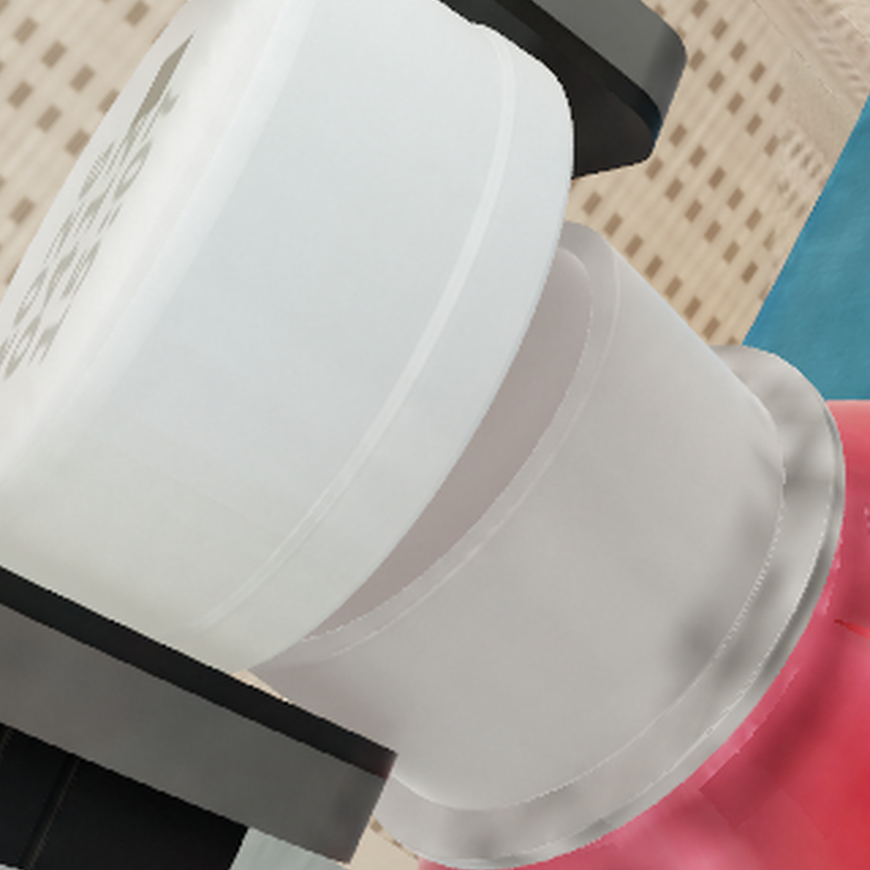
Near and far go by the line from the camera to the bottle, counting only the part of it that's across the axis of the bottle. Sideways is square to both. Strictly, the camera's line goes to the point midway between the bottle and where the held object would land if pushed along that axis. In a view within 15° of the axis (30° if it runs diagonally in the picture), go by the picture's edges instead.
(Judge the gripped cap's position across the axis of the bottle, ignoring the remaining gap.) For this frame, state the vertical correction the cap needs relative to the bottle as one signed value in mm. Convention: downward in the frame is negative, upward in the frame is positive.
-1.3 mm
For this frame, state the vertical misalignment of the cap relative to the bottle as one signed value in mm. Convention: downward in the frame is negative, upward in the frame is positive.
+1.3 mm
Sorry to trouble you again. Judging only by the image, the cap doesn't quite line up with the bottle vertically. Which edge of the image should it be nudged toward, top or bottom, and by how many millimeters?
Bottom, 1.3 mm
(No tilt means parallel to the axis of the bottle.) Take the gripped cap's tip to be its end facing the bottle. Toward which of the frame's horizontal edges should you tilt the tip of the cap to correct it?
Toward the bottom edge
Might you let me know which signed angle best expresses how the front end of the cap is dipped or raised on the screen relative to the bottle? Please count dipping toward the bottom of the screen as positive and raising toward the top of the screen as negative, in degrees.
-10.2°
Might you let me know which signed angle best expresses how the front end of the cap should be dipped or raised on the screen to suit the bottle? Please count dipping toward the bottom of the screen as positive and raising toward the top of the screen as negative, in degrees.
+10.2°
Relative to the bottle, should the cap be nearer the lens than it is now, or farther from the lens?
Farther
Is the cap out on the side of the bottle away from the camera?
No
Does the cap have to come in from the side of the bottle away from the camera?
No
